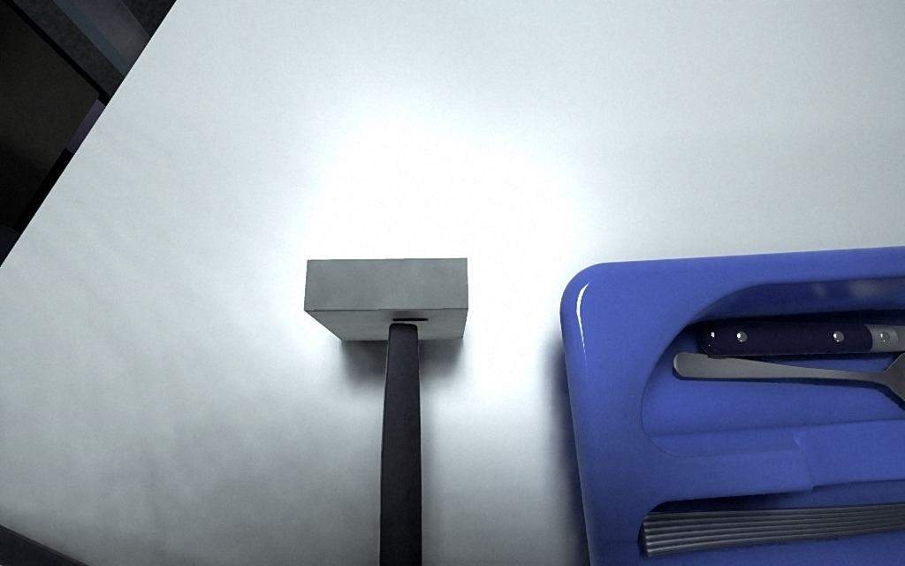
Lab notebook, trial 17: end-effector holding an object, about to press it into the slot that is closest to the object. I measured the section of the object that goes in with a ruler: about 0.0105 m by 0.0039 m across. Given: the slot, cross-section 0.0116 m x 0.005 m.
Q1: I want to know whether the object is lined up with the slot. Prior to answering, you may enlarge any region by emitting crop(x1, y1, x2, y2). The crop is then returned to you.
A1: crop(300, 280, 450, 430)
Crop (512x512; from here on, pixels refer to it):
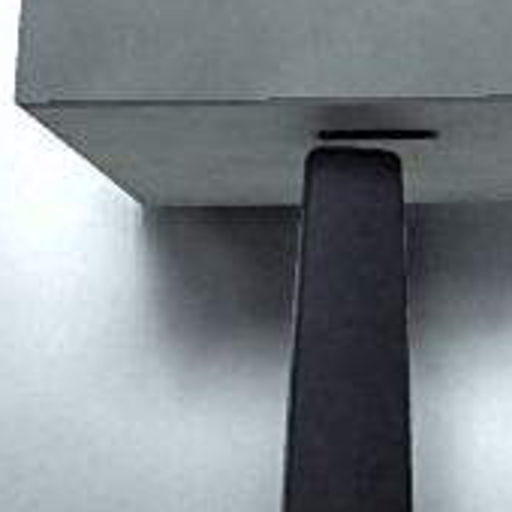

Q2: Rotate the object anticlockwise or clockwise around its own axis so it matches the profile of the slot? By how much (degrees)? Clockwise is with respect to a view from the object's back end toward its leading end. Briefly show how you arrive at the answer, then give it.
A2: Across its leading end, its midline runs from (307, 144) to (400, 150)
Matched to the slot, that would run from (306, 148) to (401, 147)
So it's rolled about 16° clockwise
Final answer: 16 degrees anticlockwise

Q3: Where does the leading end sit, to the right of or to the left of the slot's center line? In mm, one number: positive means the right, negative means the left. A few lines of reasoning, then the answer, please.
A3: Leading end at (354, 147), slot at (376, 134)
Gap along the axis ≈ 1.4 mm
Pushed straight in, it lands at (354, 134)
Its miss has a component of 22.1 px to the left
Scale that way ≈ 9.85 px/mm
Offset = 22.1 / 9.85 = 2.2 mm
Final answer: -2.2

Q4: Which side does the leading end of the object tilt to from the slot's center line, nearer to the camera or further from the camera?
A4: Further

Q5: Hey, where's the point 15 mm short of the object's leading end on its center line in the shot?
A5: (351, 295)

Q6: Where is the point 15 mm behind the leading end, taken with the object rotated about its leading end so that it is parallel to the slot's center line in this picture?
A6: (352, 297)
